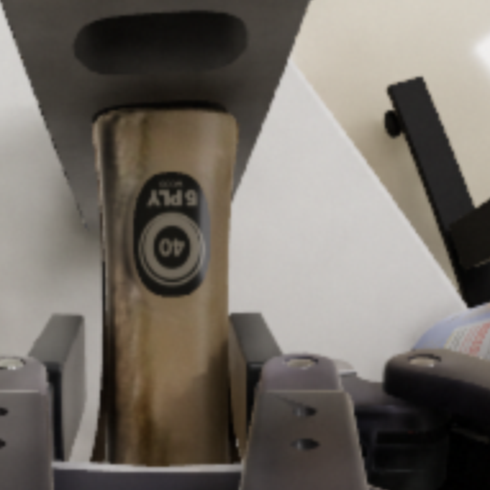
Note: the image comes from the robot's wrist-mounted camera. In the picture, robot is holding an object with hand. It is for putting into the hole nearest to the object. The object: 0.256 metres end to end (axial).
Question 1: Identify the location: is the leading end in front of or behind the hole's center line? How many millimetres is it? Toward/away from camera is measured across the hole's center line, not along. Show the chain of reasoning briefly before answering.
Leading end at [165, 124], hole at [159, 122]
Gap along the axis ≈ 4.8 mm
Pushed straight in, it lands at [164, 104]
Its miss has a component of 17.3 px toward the viewer
Scale that way ≈ 1.56 px/mm
Offset = 17.3 / 1.56 = 11.1 mm
Final answer: 11.1 mm in front
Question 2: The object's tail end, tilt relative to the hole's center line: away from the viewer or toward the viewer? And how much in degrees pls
0°
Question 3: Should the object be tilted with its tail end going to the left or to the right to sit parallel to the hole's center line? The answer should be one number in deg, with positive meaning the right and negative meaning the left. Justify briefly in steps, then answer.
Leading end at [165, 124]
50 mm back along its center line: [162, 345]
If it were straight, that would be at [180, 344]
The difference has a component of 17.9 px to the left
At about 4.84 px/mm, that's 17.9 / 4.84 = 3.7 mm
Its tail end leans asin(3.7 / 50) = 4° that way, so its leading end points to the right
Final answer: 4
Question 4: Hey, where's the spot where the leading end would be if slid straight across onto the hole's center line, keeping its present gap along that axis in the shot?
[160, 140]
